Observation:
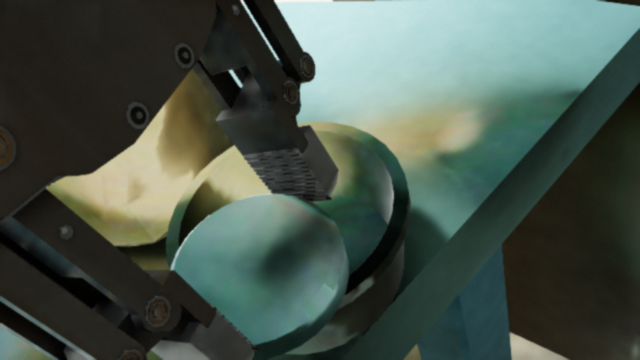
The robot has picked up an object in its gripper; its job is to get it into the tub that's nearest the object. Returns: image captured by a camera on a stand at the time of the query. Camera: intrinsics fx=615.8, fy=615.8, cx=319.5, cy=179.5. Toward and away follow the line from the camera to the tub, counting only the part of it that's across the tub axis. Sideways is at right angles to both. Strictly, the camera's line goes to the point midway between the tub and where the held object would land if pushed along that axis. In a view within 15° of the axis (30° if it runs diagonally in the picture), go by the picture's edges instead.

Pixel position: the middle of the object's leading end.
[264, 282]

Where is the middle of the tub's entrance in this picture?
[282, 209]

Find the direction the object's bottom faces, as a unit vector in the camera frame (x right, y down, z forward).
[0.21, 0.66, 0.72]

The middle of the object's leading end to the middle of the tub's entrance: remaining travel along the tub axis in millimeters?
4.1 mm

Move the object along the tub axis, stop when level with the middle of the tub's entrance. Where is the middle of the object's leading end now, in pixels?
[269, 291]

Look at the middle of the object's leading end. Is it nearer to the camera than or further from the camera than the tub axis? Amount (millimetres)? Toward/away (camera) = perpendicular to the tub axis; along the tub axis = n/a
23.4 mm nearer

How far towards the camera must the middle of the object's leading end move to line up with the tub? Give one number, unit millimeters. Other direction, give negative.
-23.4

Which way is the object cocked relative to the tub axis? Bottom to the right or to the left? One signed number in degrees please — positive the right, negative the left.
-2.6

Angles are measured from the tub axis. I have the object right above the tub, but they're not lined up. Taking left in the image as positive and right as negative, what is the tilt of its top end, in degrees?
-2.6°

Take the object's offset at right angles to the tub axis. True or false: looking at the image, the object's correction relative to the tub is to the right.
True

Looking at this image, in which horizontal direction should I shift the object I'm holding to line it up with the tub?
To the right.

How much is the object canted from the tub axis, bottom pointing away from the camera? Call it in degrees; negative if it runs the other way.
1.3
